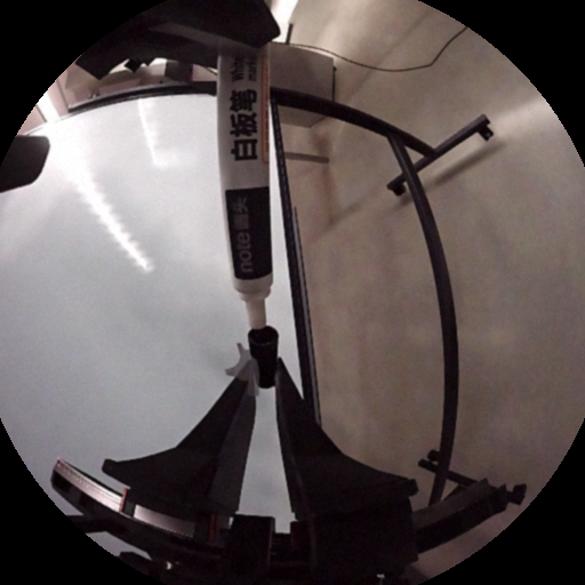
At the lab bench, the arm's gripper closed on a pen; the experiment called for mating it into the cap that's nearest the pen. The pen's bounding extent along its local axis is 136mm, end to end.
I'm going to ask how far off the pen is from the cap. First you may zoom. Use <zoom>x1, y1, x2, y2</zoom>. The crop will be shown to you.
<zoom>200, 250, 320, 370</zoom>
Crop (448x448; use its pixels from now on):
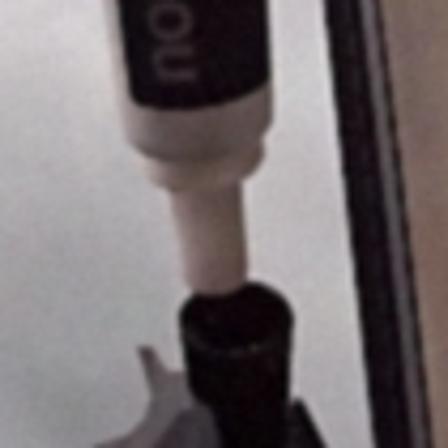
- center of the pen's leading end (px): (222, 324)
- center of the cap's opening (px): (235, 315)
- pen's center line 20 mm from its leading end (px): (204, 179)
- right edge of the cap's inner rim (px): (283, 313)
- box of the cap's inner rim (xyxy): [187, 284, 283, 349]
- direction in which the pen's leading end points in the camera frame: [0.00, 0.85, 0.53]
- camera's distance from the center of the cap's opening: 10.1 cm
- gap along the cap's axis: 3.3 mm
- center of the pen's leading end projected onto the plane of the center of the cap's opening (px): (223, 344)
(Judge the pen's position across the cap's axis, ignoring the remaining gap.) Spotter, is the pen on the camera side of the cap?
Yes
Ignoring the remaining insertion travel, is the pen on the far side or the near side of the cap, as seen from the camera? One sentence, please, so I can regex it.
It is on the near side.
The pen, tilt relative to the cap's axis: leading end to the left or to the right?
right
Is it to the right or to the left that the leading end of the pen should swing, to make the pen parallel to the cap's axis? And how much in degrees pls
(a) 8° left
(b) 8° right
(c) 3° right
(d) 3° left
d
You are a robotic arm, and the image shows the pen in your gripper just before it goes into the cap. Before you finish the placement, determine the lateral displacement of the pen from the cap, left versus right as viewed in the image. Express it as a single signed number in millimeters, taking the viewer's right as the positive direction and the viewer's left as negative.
-1.6 mm
